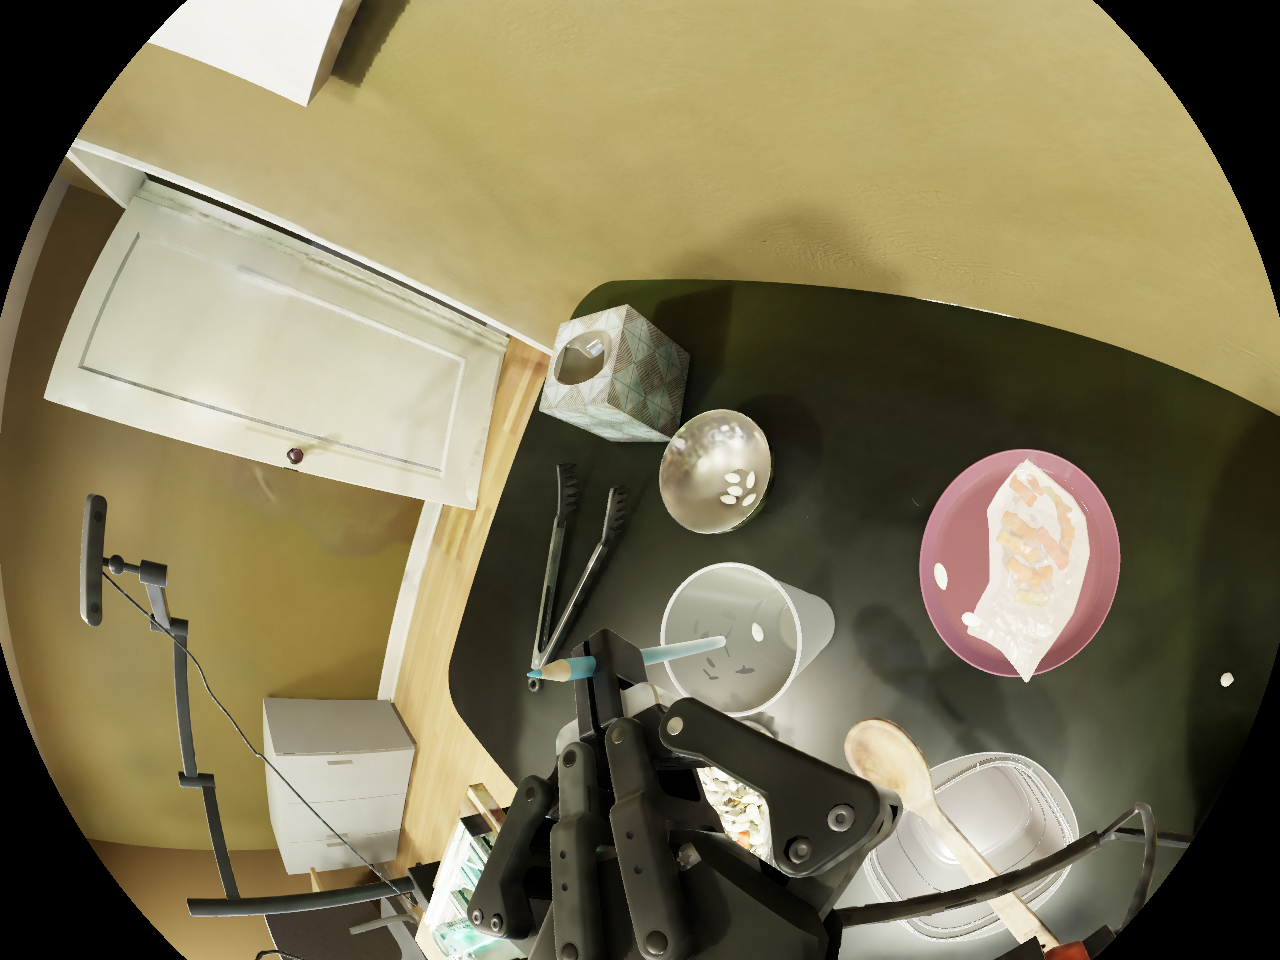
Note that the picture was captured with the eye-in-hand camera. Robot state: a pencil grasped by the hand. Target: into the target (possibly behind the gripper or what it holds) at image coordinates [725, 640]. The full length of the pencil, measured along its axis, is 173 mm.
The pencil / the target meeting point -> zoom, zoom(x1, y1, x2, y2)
zoom(610, 500, 860, 750)
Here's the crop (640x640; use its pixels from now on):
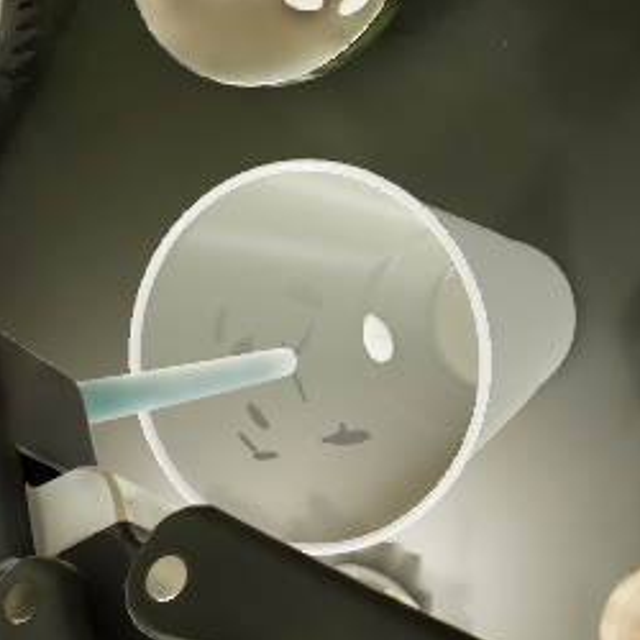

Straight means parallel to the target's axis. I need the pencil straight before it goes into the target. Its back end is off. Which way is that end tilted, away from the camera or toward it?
Toward the camera.
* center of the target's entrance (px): x=295, y=359
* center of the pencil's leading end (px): x=284, y=361
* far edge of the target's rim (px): x=137, y=385
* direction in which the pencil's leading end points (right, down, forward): [0.46, 0.26, 0.85]
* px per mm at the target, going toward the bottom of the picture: 4.1
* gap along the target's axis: 5 mm
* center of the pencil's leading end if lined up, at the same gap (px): x=284, y=361
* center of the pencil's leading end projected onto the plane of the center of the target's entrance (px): x=294, y=359
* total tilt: 11°
